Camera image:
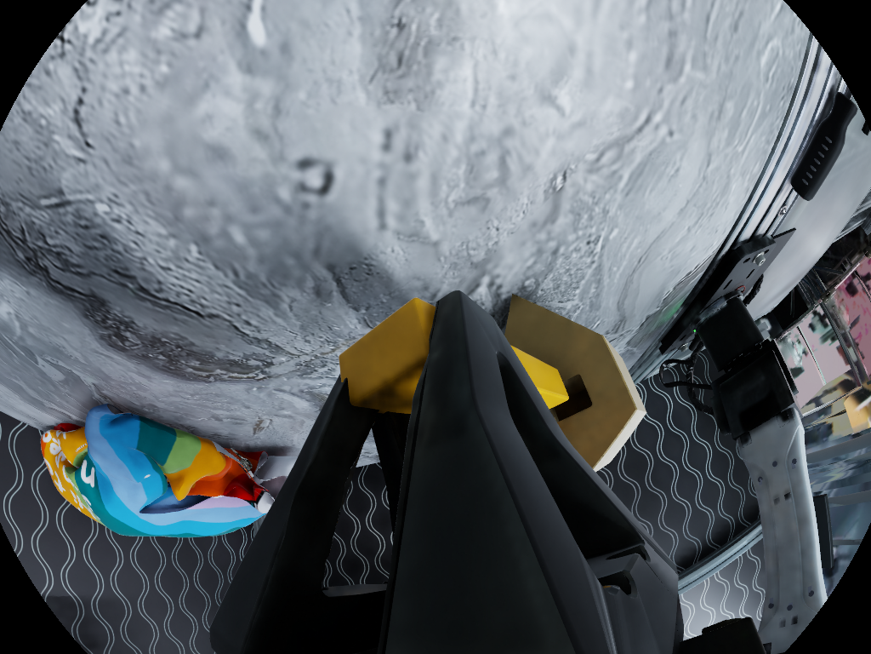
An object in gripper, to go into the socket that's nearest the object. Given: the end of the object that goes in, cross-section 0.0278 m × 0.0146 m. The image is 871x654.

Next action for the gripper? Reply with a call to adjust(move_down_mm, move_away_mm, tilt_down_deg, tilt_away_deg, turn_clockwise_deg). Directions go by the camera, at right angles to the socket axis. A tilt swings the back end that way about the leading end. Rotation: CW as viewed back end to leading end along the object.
adjust(0.6, -6.5, 1, 1, 0)

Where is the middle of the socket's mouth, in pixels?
[558, 403]

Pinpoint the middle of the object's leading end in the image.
[535, 397]

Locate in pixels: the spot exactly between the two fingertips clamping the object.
[413, 347]

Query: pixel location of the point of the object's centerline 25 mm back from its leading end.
[510, 391]

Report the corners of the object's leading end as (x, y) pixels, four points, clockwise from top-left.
[503, 395], [557, 368], [570, 399], [514, 425]

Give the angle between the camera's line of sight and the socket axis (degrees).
19

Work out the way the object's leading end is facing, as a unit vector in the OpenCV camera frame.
[0.63, 0.27, 0.73]

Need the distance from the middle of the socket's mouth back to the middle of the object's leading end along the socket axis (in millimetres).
11.9

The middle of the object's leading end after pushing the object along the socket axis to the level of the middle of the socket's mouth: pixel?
[545, 399]

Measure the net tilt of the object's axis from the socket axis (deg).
1
